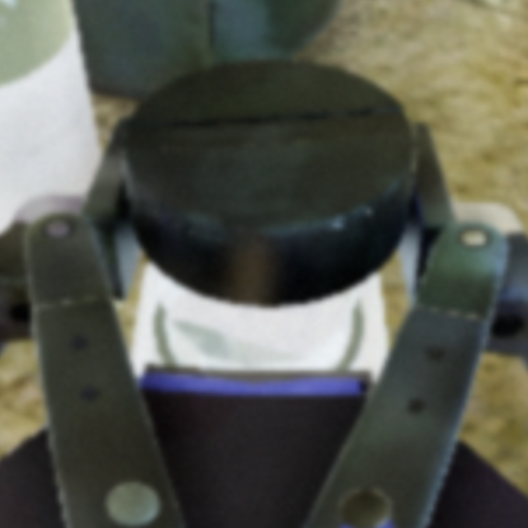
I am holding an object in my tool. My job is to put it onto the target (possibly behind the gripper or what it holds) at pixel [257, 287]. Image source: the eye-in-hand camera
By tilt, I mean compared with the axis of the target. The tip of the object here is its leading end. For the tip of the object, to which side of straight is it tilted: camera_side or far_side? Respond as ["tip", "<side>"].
["tip", "camera_side"]
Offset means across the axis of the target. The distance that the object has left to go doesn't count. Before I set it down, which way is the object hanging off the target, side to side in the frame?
Right
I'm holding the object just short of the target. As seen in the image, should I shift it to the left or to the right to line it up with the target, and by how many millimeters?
To the left, 2.8 mm
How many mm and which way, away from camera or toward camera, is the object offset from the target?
6.6 mm toward the camera.
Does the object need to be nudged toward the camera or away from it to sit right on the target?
Away from it
